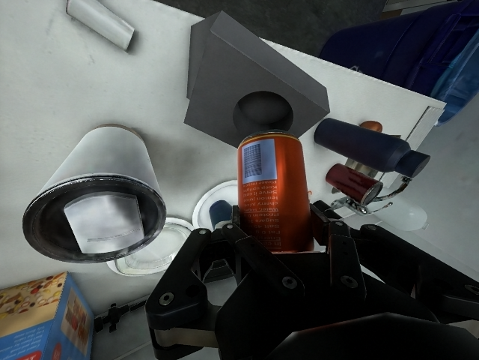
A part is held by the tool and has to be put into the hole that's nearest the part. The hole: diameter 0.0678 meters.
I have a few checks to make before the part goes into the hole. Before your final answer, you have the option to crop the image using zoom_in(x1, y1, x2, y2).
zoom_in(170, 30, 420, 280)
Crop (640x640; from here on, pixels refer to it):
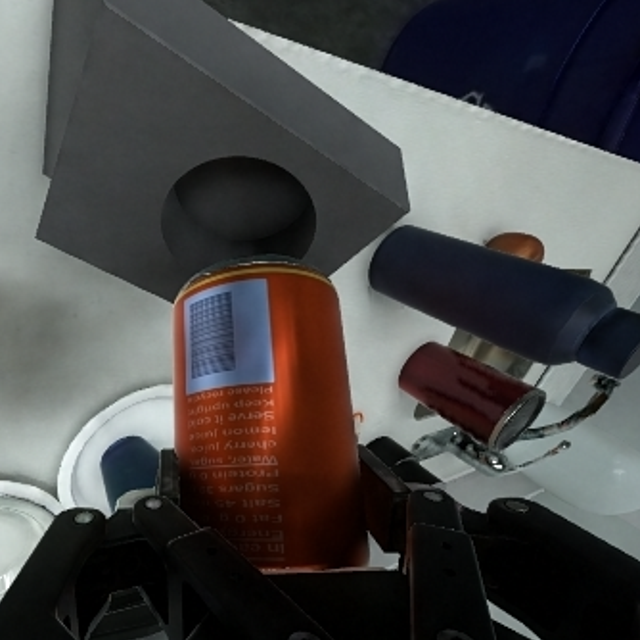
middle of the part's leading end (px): (251, 287)
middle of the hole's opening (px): (235, 230)
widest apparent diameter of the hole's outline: 156 px
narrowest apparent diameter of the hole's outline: 129 px
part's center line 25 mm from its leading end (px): (254, 344)
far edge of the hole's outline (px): (230, 285)
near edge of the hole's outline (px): (243, 156)
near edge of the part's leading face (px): (261, 251)
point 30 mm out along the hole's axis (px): (228, 280)
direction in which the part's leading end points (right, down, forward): [-0.01, -0.97, 0.25]
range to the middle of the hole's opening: 20.5 cm
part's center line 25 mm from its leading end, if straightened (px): (246, 335)
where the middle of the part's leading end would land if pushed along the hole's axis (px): (256, 240)
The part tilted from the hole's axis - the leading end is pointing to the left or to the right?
left
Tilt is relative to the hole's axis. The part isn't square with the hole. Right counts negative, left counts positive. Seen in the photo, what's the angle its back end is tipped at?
-9°
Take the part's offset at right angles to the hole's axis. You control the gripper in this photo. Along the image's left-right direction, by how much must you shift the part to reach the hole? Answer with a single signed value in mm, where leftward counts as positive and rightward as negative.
+9.5 mm
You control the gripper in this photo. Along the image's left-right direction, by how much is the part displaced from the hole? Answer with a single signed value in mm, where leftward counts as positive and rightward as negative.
-9.5 mm
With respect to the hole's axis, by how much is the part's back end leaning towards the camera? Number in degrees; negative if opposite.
-17
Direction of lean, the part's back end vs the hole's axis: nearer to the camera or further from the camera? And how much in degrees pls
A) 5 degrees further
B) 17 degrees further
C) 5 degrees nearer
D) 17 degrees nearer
B
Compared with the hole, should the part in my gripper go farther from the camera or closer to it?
It should go closer to the camera.
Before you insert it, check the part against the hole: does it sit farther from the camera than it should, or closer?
Farther
